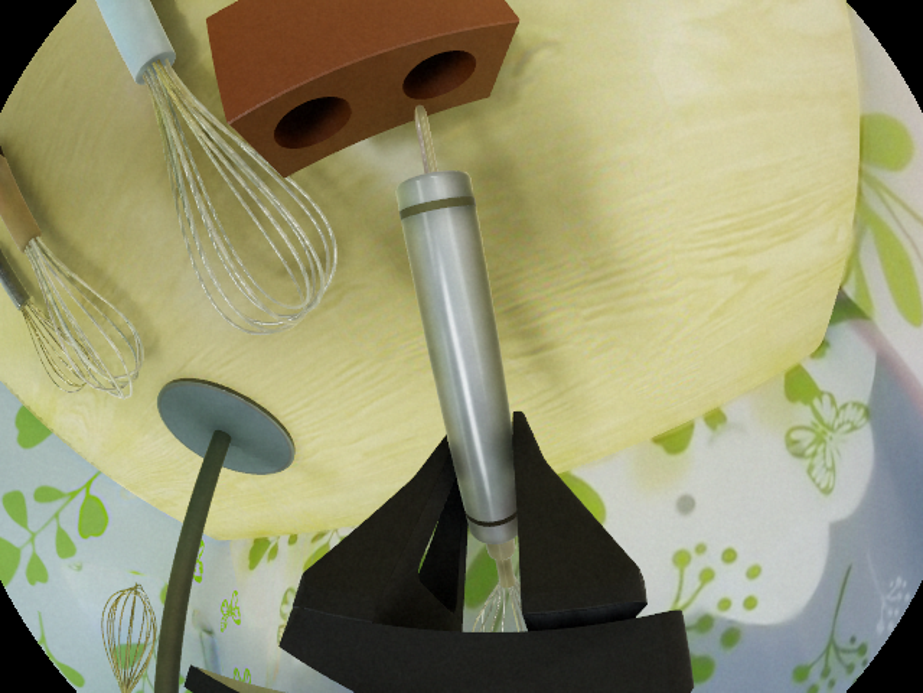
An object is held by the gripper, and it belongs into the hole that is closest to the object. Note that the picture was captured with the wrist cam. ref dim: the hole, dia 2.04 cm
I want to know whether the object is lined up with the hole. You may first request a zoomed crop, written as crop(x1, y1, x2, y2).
crop(250, 0, 620, 370)
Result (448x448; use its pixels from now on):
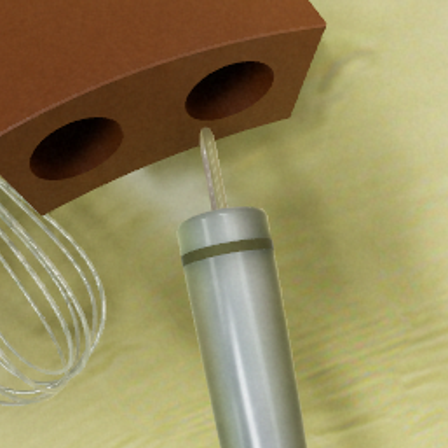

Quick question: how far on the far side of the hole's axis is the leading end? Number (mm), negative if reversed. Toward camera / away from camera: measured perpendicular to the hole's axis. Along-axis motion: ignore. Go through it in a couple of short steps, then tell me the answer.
Leading end at [204, 129], hole at [230, 92]
Gap along the axis ≈ 4.9 mm
Pushed straight in, it lands at [195, 113]
Its miss has a component of 3.9 px further from the camera
Scale that way ≈ 2.31 px/mm
Offset = 3.9 / 2.31 = 1.7 mm
Final answer: 1.7

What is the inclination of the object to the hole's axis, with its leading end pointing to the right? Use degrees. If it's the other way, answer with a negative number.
15

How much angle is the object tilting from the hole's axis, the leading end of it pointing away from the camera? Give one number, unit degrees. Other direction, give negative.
-4
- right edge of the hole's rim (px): [273, 73]
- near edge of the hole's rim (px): [219, 68]
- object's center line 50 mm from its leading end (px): [246, 353]
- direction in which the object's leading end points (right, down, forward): [-0.18, -0.95, -0.27]
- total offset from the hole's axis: 8.9 mm
